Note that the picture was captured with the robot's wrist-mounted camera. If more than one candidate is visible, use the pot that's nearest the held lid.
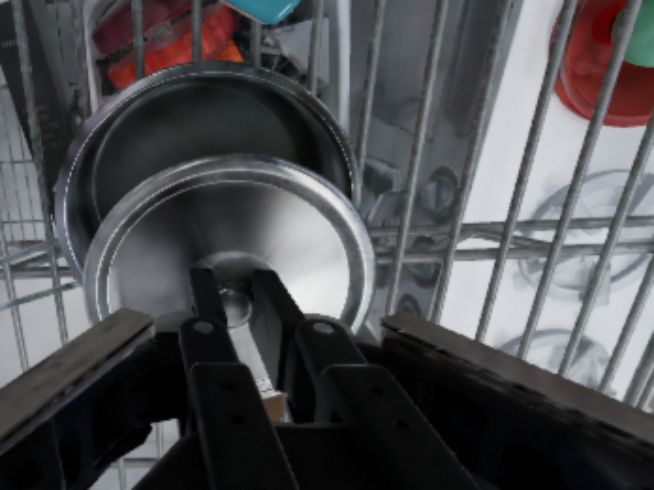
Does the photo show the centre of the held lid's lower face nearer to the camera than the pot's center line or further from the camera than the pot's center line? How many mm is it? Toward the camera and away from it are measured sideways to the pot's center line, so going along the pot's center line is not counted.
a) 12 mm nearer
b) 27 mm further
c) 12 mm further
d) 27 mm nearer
b

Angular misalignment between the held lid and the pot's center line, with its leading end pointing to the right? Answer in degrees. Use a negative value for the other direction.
1

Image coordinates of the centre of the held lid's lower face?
[226, 292]

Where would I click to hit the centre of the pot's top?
[206, 219]

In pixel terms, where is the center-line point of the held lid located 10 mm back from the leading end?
[230, 308]

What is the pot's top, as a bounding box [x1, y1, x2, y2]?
[56, 61, 362, 344]

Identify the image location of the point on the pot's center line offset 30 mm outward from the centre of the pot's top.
[219, 262]

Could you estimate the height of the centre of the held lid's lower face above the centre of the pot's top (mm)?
2

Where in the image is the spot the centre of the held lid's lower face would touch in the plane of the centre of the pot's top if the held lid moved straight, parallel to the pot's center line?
[225, 289]

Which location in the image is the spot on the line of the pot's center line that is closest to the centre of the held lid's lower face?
[207, 222]
